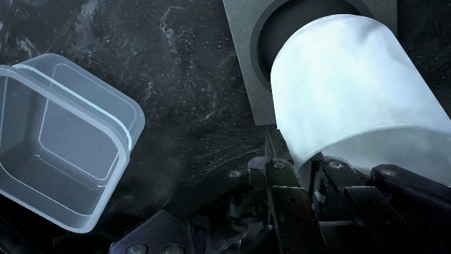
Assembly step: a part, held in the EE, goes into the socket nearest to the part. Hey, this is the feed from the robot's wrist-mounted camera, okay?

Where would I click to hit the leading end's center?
x=328, y=60
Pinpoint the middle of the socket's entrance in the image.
x=311, y=52
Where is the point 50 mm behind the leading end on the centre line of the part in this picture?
x=348, y=117
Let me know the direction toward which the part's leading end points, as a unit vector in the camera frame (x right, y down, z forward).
[-0.01, -0.76, 0.66]
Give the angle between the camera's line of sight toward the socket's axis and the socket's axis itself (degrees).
21 degrees
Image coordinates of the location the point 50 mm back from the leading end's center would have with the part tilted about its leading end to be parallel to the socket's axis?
x=329, y=97
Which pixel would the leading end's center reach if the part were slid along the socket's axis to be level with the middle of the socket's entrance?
x=327, y=51
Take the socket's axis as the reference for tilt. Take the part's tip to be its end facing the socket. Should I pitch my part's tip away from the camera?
Yes.
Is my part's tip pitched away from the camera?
No.
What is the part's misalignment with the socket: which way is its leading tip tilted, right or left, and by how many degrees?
Left, 12 degrees
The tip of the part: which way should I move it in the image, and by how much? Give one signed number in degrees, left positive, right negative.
-12°
